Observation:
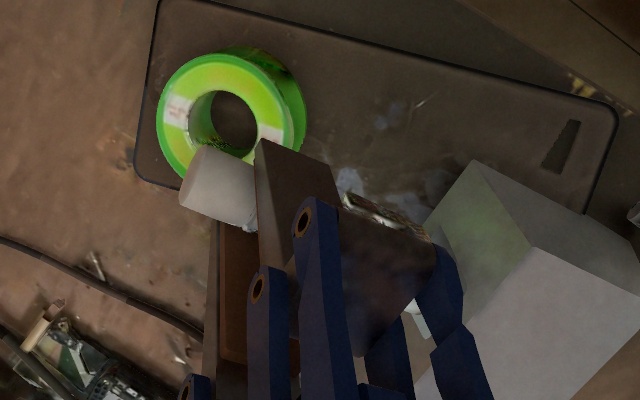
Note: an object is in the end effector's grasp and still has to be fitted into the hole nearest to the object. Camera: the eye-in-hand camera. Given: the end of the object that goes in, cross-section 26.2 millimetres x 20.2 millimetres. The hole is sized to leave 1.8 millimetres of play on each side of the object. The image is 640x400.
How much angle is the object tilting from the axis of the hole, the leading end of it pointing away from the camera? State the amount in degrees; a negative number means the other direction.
-4
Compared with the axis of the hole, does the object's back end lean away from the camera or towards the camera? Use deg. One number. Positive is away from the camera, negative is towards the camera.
4
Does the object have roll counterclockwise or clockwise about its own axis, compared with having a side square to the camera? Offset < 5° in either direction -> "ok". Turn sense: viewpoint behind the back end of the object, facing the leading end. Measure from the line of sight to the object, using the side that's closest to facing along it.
Clockwise
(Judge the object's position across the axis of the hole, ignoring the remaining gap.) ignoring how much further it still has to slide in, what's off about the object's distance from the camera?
it's too far
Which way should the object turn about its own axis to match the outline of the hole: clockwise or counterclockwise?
Clockwise
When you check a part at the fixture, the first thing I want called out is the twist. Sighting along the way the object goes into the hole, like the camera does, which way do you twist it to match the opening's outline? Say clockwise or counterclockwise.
clockwise
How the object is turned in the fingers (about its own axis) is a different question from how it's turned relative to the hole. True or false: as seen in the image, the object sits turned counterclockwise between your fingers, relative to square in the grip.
True
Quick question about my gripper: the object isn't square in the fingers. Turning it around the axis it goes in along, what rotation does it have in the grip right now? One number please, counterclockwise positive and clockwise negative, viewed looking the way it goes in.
13°
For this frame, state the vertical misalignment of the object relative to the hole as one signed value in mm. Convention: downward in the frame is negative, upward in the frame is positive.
+2.2 mm
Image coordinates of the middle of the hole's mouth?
(431, 283)
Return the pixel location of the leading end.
(424, 272)
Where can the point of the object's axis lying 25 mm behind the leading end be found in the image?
(353, 242)
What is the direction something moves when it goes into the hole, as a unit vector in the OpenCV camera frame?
[0.84, 0.38, 0.38]
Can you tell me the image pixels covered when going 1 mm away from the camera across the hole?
1.9
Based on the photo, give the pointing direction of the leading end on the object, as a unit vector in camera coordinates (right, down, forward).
[0.87, 0.38, 0.32]
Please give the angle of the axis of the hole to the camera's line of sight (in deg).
57
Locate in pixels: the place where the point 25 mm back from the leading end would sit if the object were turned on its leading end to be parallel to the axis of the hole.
(355, 242)
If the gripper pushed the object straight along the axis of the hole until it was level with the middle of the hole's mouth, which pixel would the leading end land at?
(427, 273)
